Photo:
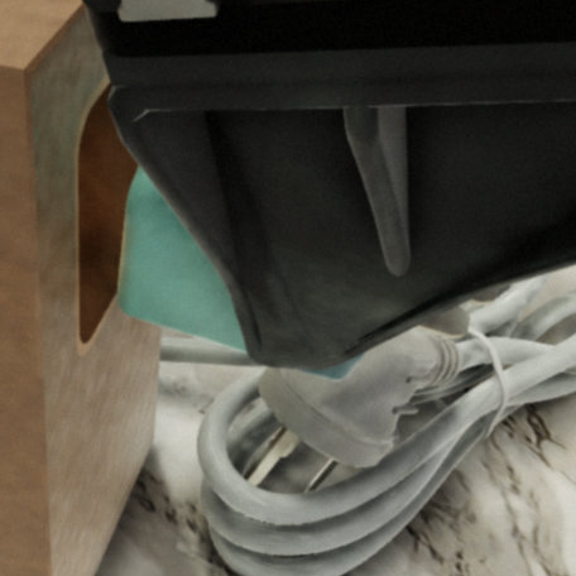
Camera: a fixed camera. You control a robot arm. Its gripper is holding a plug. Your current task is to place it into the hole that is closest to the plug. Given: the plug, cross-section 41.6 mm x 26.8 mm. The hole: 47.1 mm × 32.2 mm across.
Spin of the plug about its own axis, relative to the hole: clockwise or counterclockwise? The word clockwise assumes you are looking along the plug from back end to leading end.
counterclockwise

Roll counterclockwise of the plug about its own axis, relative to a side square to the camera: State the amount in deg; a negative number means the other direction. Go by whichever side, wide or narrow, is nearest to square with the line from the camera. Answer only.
-33

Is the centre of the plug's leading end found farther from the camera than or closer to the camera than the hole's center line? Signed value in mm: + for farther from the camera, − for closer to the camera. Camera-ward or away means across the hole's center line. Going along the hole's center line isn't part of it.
+3

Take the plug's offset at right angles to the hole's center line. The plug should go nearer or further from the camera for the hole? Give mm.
Nearer, 3 mm.

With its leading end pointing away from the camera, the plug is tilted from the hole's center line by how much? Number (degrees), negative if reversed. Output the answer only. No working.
-7

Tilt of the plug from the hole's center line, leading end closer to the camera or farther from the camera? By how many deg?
closer, 7°

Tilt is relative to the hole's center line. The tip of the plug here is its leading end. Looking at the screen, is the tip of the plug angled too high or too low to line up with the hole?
Too high

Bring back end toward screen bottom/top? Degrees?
Toward screen top, 5°

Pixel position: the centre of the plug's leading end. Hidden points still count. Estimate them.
x=139, y=204

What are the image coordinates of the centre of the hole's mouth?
x=111, y=202

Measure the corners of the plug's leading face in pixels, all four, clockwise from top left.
x=171, y=74, x=151, y=209, x=111, y=315, x=122, y=198

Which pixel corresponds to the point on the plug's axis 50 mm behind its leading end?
x=413, y=289

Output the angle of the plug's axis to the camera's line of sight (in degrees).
84°

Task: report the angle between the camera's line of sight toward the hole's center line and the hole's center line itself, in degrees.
75°

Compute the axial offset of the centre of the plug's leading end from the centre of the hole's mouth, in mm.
4 mm

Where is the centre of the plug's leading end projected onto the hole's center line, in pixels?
x=134, y=207

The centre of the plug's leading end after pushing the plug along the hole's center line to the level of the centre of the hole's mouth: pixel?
x=115, y=199
